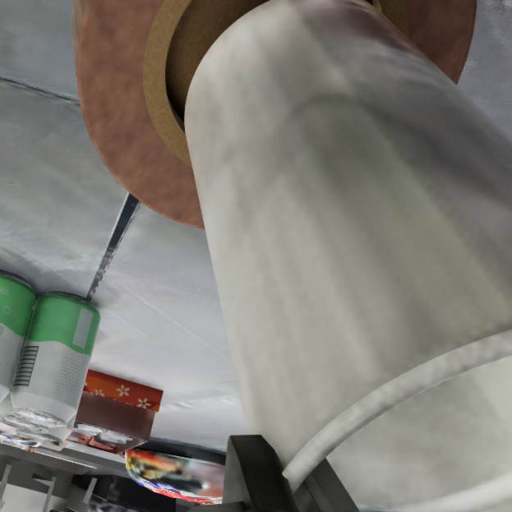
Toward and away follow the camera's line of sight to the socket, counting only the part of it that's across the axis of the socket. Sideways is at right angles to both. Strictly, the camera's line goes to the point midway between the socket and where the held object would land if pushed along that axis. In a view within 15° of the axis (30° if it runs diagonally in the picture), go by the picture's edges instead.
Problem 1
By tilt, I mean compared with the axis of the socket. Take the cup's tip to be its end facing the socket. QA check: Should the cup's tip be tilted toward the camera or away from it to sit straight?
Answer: The tip should be tilted 5° away from the camera.
